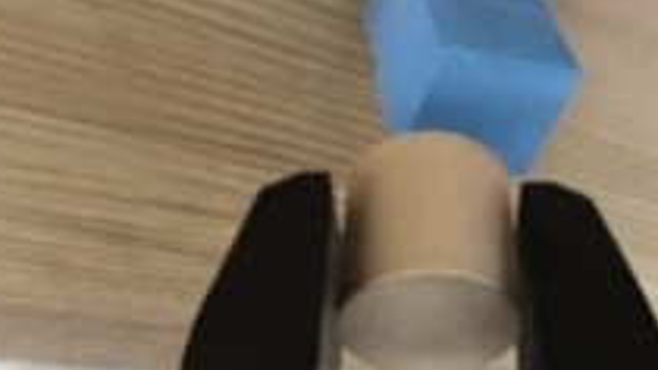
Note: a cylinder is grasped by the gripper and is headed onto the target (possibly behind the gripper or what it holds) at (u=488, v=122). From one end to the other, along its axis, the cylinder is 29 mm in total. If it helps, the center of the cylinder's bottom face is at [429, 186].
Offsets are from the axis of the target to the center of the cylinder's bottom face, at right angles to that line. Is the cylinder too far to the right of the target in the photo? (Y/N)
N

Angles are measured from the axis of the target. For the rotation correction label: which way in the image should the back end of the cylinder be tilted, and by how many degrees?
Right, 11°
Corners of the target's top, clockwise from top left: [444, 50], [587, 76], [525, 181], [391, 166]
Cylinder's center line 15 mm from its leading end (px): [429, 254]
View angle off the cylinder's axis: 48°
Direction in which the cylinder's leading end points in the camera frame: [-0.03, -0.68, 0.73]

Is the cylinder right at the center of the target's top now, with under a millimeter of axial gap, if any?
No
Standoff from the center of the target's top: 11.7 mm
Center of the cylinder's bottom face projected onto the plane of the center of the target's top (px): [416, 141]
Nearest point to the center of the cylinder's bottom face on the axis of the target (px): [505, 165]
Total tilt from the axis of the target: 12°
